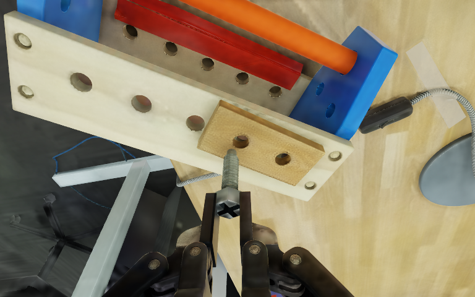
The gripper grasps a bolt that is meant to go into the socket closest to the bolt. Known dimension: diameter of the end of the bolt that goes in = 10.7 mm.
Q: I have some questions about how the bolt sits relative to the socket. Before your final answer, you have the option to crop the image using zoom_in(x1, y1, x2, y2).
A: zoom_in(180, 110, 280, 210)
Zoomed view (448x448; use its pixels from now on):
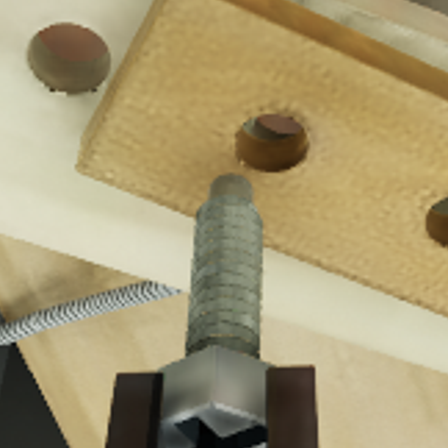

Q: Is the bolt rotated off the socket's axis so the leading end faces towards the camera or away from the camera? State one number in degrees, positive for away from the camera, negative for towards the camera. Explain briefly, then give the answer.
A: Leading end at [231, 188]
30 mm back along its center line: [223, 328]
If it were straight, that would be at [225, 320]
The difference has a component of 8.2 px away from the camera
At about 4.81 px/mm, that's 8.2 / 4.81 = 1.7 mm
Its rear end leans asin(1.7 / 30) = 3° that way, so its leading end points towards the camera
Final answer: -3

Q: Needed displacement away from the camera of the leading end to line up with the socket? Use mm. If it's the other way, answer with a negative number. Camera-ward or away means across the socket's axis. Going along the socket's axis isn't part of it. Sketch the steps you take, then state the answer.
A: Leading end at [231, 188], socket at [272, 145]
Gap along the axis ≈ 4.5 mm
Pushed straight in, it lands at [231, 171]
Its miss has a component of 27.3 px away from the camera
Scale that way ≈ 4.75 px/mm
Offset = 27.3 / 4.75 = 5.7 mm
Final answer: -5.7

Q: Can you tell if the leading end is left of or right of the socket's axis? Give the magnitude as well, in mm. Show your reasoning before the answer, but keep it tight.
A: Leading end at [231, 188], socket at [272, 145]
Gap along the axis ≈ 4.5 mm
Pushed straight in, it lands at [231, 171]
Its miss has a component of 39.5 px left
Scale that way ≈ 6.02 px/mm
Offset = 39.5 / 6.02 = 6.6 mm
Final answer: left, 6.6 mm

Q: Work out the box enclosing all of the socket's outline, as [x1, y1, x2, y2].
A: [235, 115, 309, 174]

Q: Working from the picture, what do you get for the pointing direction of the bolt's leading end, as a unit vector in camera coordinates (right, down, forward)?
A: [0.02, -0.67, 0.74]
